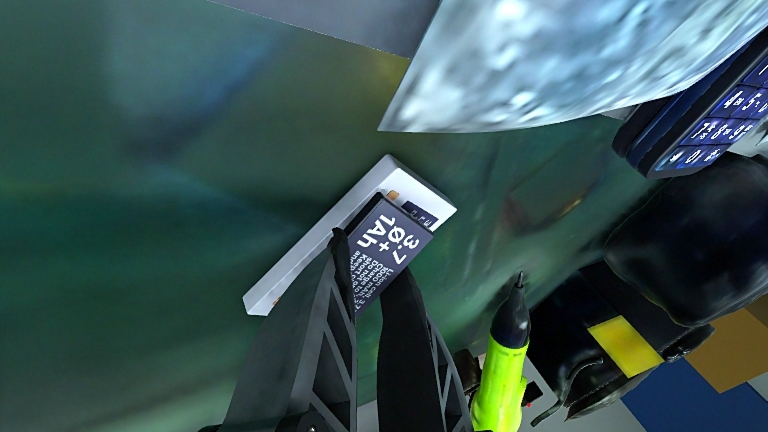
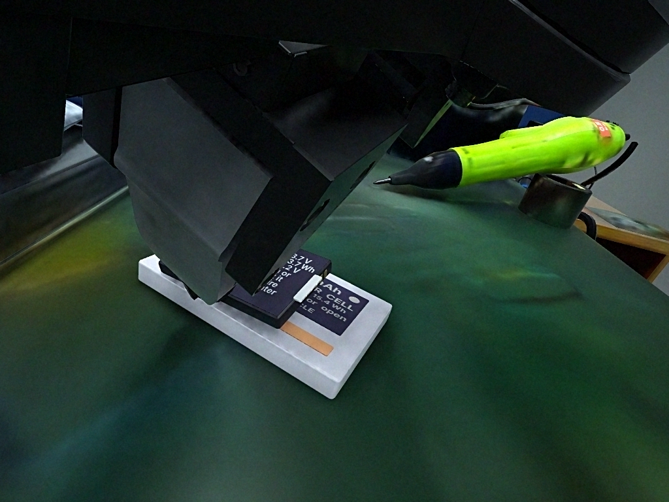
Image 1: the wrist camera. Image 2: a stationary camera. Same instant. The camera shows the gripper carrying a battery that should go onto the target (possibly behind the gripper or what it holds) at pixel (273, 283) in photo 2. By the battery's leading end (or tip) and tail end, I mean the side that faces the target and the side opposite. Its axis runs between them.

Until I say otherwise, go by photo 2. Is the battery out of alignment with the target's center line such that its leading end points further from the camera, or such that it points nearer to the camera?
Further
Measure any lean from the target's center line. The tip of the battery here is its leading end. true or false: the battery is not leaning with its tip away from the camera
false
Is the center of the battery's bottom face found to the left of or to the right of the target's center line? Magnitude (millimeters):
Left, 10.3 mm
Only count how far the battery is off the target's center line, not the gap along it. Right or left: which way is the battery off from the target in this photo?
It's off to the left.
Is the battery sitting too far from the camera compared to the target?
No
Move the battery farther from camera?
Yes
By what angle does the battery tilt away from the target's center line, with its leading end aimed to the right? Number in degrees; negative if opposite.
14
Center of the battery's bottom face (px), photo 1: (360, 260)
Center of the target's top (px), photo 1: (358, 259)
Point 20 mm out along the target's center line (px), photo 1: (380, 299)
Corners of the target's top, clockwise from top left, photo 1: (245, 315), (399, 166), (459, 210), (332, 321)
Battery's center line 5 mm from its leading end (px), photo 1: (365, 268)
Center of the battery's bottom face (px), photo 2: (247, 271)
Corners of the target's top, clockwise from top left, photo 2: (135, 259), (232, 221), (394, 304), (340, 383)
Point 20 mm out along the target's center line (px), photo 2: (284, 238)
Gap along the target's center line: 7.3 mm
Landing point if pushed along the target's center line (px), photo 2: (244, 288)
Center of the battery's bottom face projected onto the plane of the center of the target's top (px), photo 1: (352, 246)
